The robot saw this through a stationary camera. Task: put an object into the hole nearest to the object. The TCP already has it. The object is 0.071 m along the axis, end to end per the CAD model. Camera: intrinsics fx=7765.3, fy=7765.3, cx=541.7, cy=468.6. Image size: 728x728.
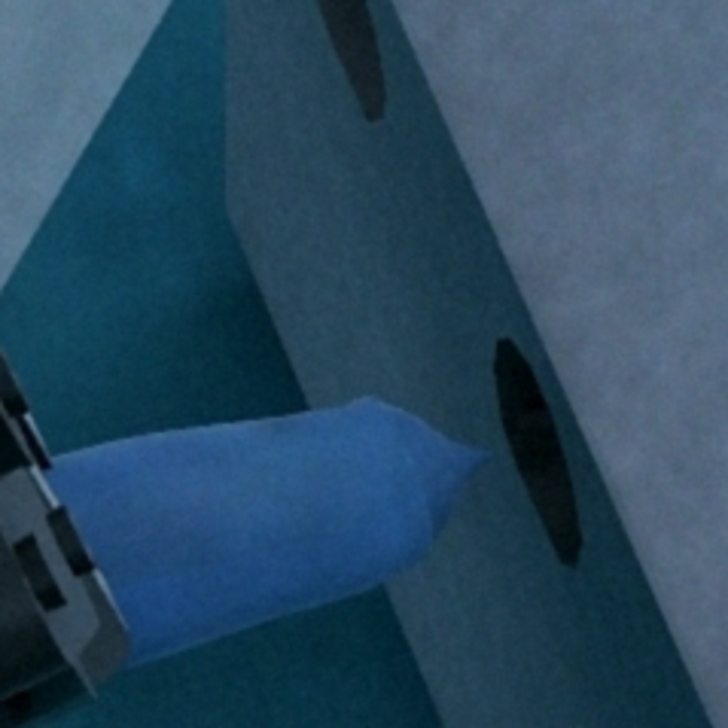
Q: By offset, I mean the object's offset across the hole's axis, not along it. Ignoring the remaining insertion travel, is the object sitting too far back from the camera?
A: No.

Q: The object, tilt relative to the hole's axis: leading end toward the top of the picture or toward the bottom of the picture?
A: Down

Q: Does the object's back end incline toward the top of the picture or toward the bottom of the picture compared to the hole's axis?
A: Up

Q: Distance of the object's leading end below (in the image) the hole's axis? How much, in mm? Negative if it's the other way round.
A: -1.0

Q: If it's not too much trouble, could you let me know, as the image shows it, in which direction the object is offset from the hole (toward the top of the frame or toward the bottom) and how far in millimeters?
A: Toward the top of the frame, 1.0 mm

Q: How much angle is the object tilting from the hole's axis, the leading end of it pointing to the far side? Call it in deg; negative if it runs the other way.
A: 2

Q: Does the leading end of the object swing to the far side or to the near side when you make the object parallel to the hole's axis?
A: Near side

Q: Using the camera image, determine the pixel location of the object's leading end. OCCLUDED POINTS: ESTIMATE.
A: [498, 453]

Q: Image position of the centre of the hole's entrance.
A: [537, 454]

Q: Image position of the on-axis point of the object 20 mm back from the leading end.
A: [252, 519]

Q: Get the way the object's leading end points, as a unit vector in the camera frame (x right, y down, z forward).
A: [0.93, -0.25, 0.25]

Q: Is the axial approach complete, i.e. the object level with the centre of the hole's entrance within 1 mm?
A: No

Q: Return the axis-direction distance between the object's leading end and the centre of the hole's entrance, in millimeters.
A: 3.5

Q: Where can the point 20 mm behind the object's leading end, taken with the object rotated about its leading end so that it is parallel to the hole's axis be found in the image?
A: [252, 527]

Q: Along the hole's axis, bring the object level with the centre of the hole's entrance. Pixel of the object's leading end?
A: [541, 440]
